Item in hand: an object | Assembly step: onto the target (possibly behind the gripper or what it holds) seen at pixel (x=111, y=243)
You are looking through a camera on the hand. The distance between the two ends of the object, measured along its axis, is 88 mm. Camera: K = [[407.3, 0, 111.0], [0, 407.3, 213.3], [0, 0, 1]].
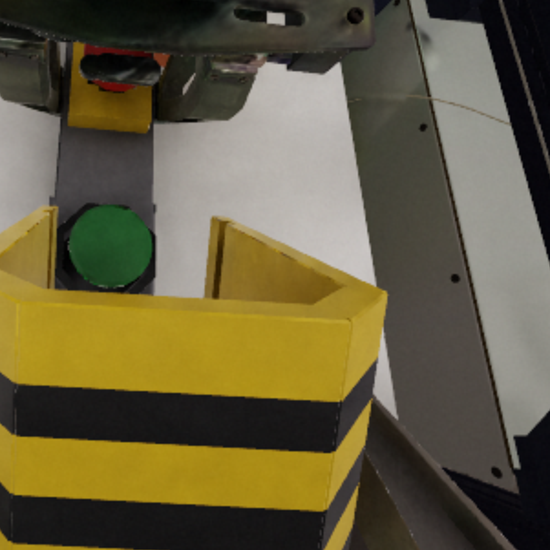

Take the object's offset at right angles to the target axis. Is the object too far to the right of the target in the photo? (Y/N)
Y
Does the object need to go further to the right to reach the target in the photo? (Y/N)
N
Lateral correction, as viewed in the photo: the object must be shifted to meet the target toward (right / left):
Left
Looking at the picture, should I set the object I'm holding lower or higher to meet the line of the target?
higher
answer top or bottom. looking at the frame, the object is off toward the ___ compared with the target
bottom
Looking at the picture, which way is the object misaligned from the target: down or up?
Down
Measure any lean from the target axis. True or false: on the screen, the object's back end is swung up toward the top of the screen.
False
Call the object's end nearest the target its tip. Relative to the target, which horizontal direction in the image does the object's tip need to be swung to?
Left
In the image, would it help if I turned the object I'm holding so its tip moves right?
No
